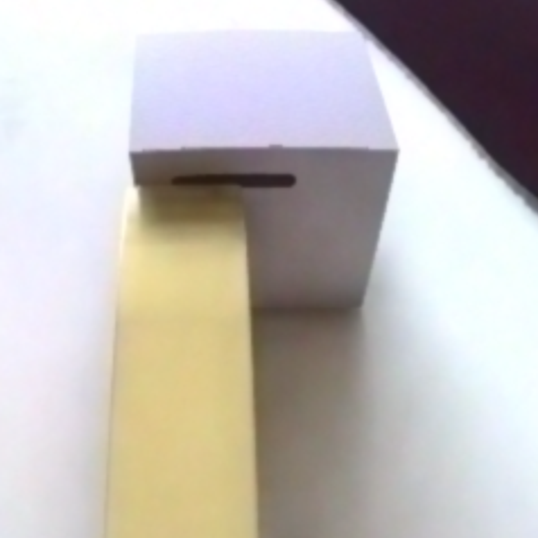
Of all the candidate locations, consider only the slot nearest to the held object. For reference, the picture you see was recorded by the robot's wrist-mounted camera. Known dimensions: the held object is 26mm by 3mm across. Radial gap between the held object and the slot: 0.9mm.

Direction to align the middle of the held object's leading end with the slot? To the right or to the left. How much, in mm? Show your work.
Leading end at (183, 189), slot at (233, 181)
Gap along the axis ≈ 0.6 mm
Pushed straight in, it lands at (183, 187)
Its miss has a component of 50.4 px to the left
Scale that way ≈ 4.53 px/mm
Offset = 50.4 / 4.53 = 11.1 mm
Final answer: 11.1 mm right

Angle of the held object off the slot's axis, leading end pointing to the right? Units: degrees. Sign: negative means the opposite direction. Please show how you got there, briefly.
Leading end at (183, 189)
50 mm back along its center line: (182, 372)
If it were straight, that would be at (185, 372)
The difference has a component of 3.6 px to the left
At about 5.38 px/mm, that's 3.6 / 5.38 = 0.7 mm
Its rear end leans asin(0.7 / 50) = 1° that way, so its leading end points to the right
Final answer: 1

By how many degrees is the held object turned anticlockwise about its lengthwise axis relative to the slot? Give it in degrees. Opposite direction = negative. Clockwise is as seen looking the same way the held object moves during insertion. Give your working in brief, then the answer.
Across its leading end, its midline runs from (125, 191) to (242, 189)
Matched to the slot, that would run from (125, 192) to (242, 188)
So it's rolled about 1° clockwise
Final answer: -1
